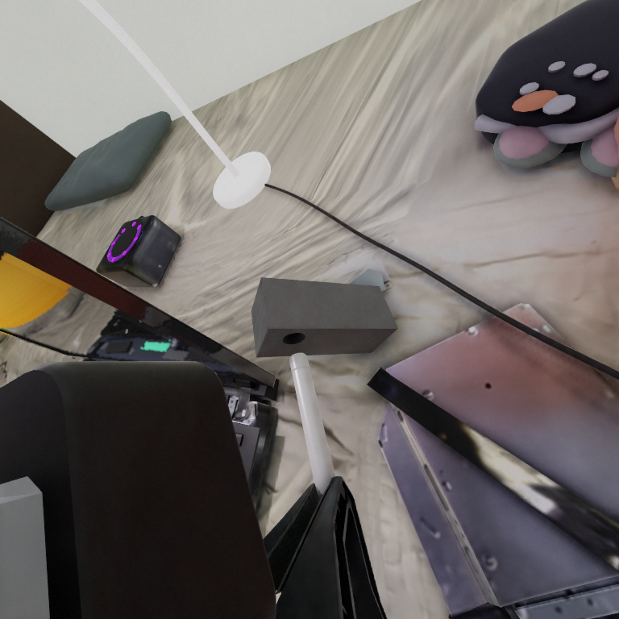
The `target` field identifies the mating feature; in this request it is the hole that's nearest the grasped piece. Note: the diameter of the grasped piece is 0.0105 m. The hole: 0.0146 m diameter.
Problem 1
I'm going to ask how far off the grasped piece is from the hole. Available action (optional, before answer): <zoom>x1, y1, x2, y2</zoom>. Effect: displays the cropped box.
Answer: <zoom>230, 280, 360, 410</zoom>
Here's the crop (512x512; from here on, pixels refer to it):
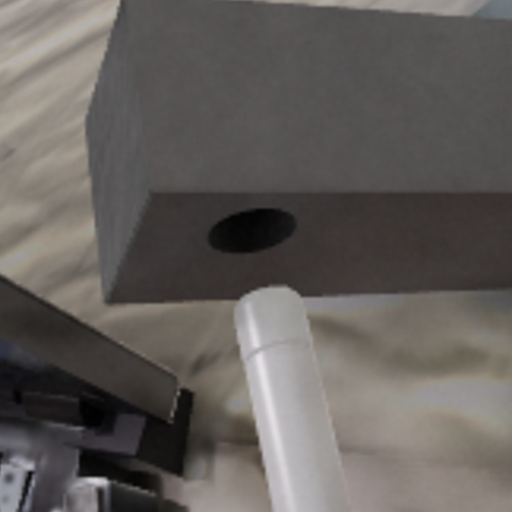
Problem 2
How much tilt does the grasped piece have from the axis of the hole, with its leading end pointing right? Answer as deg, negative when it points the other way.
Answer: -1
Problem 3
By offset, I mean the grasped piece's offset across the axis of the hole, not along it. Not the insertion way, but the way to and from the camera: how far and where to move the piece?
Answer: 5.0 mm farther from the camera
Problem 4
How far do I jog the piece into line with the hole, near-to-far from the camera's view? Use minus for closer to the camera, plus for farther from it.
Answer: +5.0 mm
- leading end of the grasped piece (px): x=265, y=297
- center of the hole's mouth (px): x=252, y=231
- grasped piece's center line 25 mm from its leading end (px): x=302, y=461
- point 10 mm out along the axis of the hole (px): x=263, y=287
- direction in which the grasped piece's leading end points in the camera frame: [-0.22, -0.82, 0.52]
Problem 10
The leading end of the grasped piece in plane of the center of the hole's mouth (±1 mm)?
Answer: no
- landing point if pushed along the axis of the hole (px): x=250, y=217
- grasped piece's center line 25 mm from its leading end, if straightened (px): x=298, y=461
